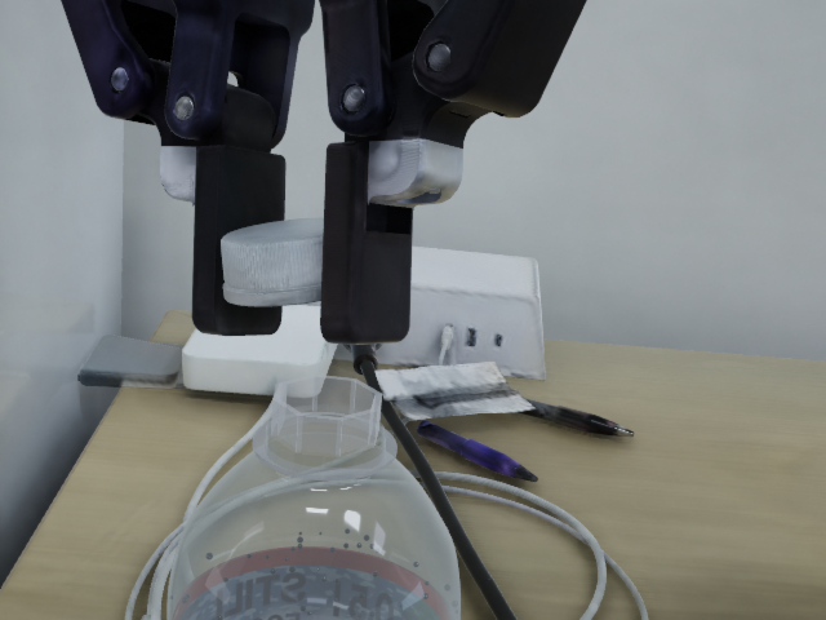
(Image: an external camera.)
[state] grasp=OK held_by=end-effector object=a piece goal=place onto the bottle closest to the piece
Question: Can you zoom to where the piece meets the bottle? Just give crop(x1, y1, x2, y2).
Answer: crop(160, 140, 490, 470)
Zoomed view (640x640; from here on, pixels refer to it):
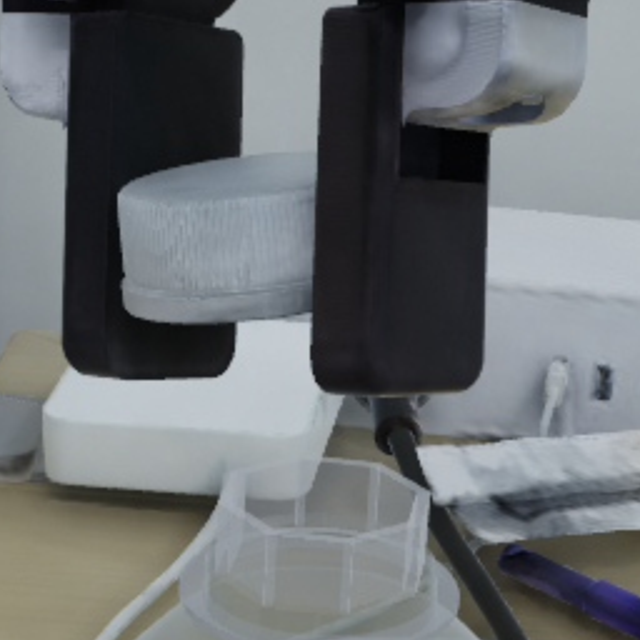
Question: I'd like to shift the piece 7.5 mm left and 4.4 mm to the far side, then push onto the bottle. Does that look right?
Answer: No. That move goes the wrong way. Tilt the piece's rear end 9.6° right and 7.5° to the near side, pivoting on its leading end. Move the piece 7.5 mm right and 4.4 mm to the far side. Then slide it straight on.
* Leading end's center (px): (265, 290)
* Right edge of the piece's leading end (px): (404, 275)
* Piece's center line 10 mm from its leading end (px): (253, 194)
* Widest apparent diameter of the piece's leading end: 281 px
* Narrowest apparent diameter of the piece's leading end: 56 px
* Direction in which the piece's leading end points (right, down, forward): [0.10, 0.97, 0.23]
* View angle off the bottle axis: 65.9°
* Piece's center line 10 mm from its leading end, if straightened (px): (269, 197)
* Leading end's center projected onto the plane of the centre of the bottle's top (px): (254, 510)
